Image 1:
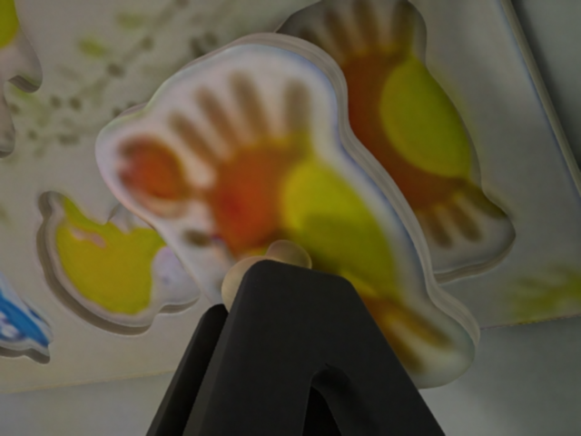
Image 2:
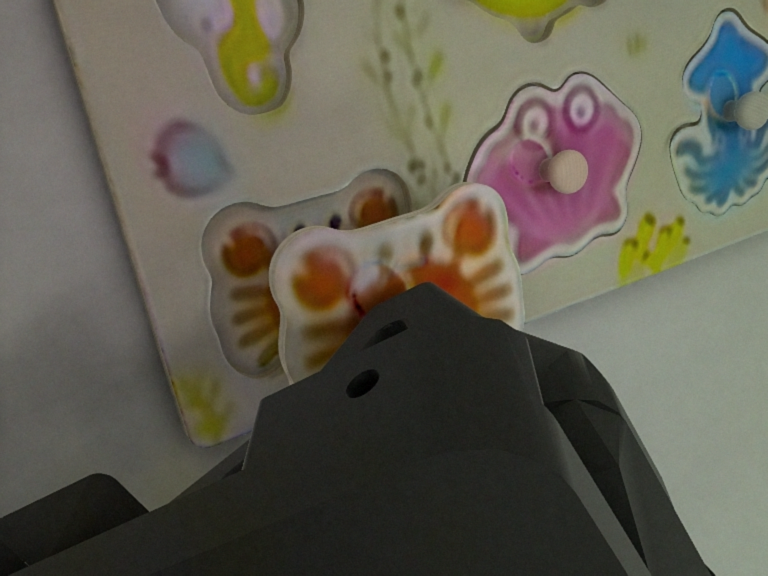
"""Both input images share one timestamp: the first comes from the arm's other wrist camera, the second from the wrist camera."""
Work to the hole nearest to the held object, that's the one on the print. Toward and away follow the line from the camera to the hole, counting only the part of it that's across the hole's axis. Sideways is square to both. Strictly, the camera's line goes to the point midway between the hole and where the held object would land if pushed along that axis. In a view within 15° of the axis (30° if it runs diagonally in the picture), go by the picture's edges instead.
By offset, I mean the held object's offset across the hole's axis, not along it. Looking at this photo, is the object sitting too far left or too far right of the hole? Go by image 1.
It's sitting too far left.

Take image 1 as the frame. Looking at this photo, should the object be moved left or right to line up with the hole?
It should be moved right.

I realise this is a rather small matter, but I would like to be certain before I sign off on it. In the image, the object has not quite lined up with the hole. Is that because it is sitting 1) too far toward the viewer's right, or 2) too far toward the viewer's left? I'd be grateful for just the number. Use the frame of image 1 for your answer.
2

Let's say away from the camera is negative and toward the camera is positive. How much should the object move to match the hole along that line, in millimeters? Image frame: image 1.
-3.8 mm

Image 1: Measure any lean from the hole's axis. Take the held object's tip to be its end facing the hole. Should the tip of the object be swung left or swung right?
It should be swung right.
